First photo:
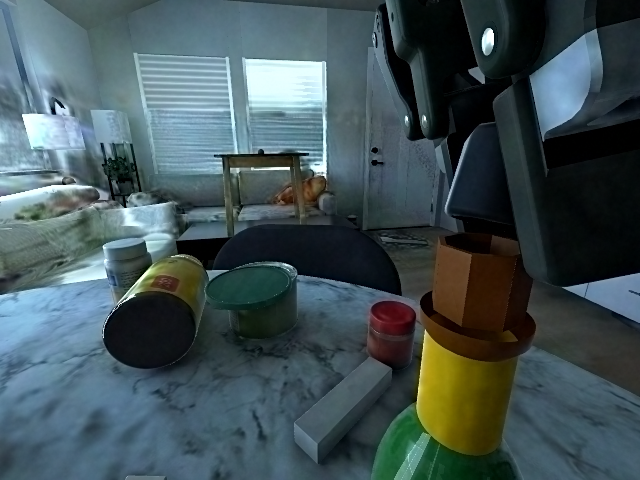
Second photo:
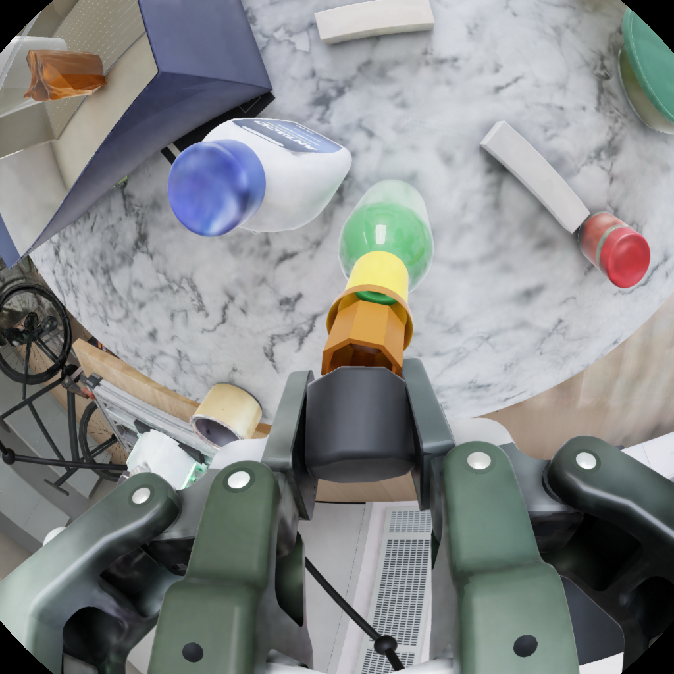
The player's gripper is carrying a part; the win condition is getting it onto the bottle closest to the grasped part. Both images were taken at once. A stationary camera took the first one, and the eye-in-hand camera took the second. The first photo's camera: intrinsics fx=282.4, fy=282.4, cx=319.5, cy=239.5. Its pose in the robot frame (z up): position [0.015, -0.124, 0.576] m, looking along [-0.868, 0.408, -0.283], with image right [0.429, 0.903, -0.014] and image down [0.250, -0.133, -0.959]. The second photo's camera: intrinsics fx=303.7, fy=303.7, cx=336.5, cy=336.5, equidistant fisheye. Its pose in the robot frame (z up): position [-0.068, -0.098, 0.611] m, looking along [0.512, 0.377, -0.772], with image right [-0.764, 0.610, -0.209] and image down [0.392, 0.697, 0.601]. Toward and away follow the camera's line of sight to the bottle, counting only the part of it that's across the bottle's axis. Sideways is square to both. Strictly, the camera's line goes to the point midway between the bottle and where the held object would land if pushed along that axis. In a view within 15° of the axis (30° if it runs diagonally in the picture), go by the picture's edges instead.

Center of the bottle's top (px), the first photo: [484, 243]
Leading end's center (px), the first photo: [499, 227]
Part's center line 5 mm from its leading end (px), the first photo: [506, 207]
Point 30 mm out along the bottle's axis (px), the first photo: [504, 111]
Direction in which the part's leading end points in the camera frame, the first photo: [-0.25, 0.96, 0.11]
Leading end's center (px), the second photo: [357, 391]
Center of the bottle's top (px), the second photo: [360, 371]
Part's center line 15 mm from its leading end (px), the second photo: [360, 446]
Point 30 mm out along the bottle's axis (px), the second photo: [335, 475]
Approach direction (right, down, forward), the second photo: [0.21, -0.60, 0.77]
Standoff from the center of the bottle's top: 4.2 mm
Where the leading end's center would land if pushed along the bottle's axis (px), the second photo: [360, 379]
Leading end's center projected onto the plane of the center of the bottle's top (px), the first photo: [496, 243]
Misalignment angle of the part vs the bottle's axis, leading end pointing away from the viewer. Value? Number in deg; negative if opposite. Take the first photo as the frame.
-16.4
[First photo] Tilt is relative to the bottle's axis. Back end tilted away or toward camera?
away
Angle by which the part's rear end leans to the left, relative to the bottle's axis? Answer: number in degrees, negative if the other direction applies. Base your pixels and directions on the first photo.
-7.6
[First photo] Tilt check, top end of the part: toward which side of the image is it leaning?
Right
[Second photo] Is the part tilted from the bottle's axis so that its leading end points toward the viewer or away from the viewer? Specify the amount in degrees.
11.4° toward
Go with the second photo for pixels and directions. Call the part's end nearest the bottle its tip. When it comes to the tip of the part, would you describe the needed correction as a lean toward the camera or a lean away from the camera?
Away
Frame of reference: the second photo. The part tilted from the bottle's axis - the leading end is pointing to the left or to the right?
Left
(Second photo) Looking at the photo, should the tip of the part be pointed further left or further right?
It should be pointed further right.
